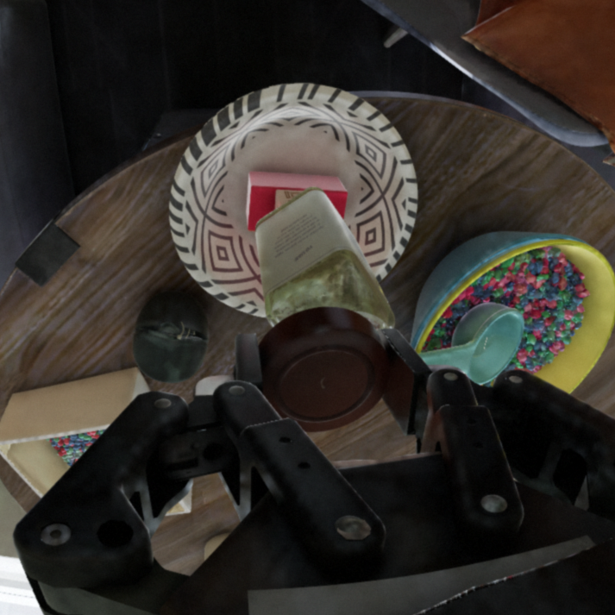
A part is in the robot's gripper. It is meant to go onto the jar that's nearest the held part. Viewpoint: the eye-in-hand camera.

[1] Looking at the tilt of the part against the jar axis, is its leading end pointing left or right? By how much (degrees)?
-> left, 1°

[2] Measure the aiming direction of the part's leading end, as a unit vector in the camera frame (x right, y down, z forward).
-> [-0.04, -0.46, 0.89]

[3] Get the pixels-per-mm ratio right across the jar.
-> 2.7

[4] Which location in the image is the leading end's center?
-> (318, 361)

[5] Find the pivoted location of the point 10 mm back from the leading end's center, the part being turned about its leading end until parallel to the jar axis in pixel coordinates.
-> (323, 381)

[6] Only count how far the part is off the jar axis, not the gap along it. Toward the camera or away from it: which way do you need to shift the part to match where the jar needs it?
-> Away

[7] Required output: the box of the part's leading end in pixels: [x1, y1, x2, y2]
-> [253, 306, 381, 408]

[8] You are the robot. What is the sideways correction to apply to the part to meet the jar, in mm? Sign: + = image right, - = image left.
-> +9.4 mm

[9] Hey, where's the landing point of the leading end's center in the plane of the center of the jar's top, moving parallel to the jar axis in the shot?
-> (313, 342)

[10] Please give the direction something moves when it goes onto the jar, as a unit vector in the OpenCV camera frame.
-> [-0.03, -0.47, 0.88]

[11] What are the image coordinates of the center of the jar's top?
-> (343, 353)

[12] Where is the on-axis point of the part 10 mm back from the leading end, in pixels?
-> (323, 381)

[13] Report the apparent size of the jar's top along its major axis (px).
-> 103 px

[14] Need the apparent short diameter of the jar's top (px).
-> 76 px

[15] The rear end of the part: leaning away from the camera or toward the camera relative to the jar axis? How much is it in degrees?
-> toward, 1°

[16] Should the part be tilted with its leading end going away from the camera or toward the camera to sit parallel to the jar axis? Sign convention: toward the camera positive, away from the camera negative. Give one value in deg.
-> 1
